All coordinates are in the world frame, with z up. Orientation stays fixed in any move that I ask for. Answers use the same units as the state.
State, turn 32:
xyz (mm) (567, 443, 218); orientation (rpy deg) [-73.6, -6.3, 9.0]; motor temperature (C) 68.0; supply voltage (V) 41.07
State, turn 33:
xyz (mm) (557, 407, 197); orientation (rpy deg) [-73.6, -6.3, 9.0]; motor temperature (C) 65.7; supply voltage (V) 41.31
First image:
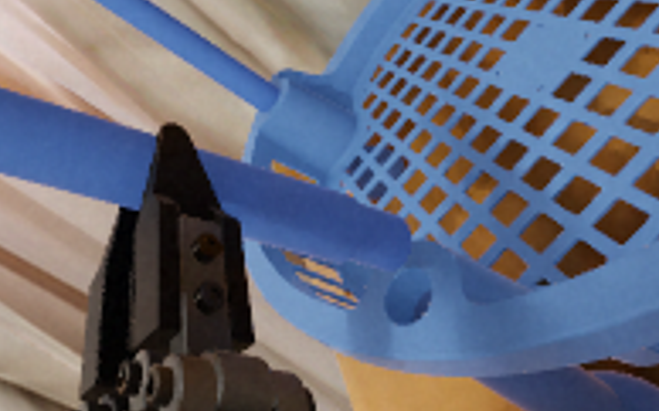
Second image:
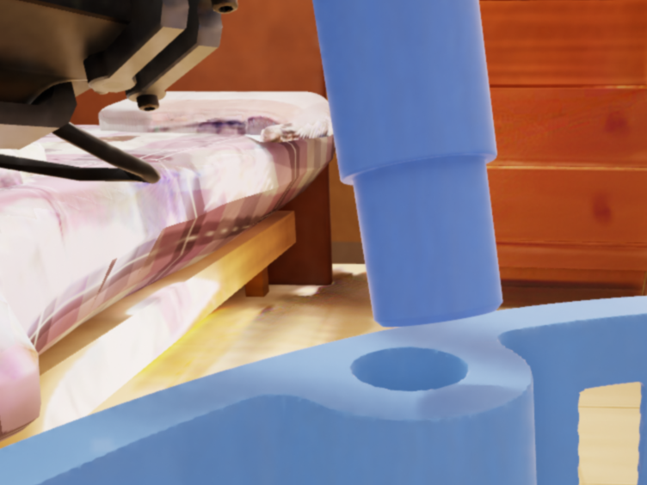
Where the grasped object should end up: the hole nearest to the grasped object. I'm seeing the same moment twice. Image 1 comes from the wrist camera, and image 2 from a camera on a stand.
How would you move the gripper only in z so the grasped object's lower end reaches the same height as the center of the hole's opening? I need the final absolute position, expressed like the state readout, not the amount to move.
(557, 407, 185)
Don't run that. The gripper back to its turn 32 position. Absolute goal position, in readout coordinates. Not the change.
(567, 443, 218)
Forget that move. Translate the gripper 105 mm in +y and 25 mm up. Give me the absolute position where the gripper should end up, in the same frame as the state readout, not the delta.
(557, 512, 222)
